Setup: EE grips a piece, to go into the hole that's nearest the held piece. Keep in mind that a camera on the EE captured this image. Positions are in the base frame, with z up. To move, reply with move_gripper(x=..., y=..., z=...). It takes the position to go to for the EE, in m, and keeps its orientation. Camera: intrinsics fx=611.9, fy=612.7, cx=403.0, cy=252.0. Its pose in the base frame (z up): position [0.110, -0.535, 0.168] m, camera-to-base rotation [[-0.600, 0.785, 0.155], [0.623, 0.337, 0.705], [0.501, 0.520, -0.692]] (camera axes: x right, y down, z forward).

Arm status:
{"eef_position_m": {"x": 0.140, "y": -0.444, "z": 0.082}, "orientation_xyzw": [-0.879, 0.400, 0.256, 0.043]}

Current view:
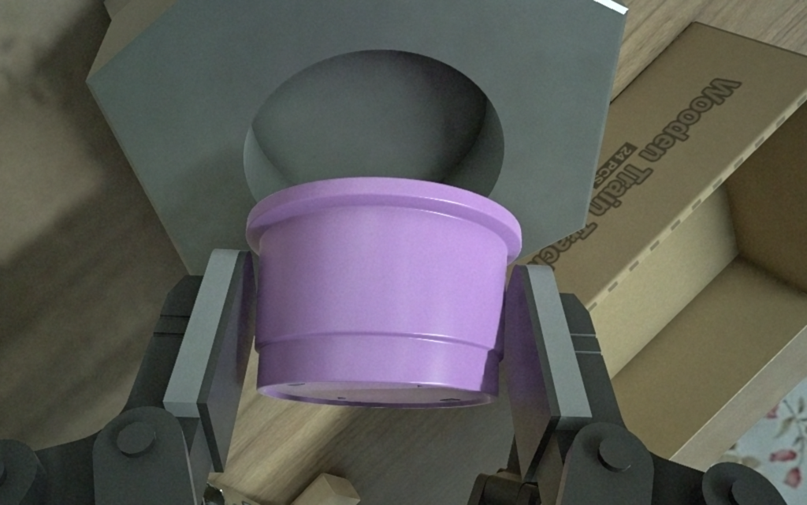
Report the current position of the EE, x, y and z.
{"x": 0.140, "y": -0.444, "z": 0.082}

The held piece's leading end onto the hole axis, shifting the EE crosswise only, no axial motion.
move_gripper(x=0.138, y=-0.447, z=0.082)
